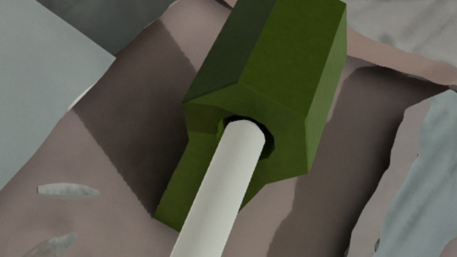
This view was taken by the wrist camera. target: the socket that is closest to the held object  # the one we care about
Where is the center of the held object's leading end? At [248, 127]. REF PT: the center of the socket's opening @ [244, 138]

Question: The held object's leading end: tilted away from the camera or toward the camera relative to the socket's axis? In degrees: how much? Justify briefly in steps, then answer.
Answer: If it were straight, the held object would be seen about 46° from end-on
It's seen about 56° from end-on
Its rear end leans 56 - 46 = 10° away from the camera, so its leading end points toward the camera
Answer: Toward, 10°
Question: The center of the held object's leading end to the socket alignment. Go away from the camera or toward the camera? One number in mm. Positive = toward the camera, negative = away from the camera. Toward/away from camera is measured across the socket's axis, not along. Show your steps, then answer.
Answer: Leading end at [248, 127], socket at [244, 138]
Gap along the axis ≈ 0.6 mm
Pushed straight in, it lands at [249, 125]
Its miss has a component of 14.1 px toward the camera
Scale that way ≈ 4.01 px/mm
Offset = 14.1 / 4.01 = 3.5 mm
Answer: -3.5
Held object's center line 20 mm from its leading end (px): [207, 227]
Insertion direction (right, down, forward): [0.35, -0.61, 0.71]
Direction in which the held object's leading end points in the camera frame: [0.37, -0.72, 0.59]
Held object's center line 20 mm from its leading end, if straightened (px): [210, 216]
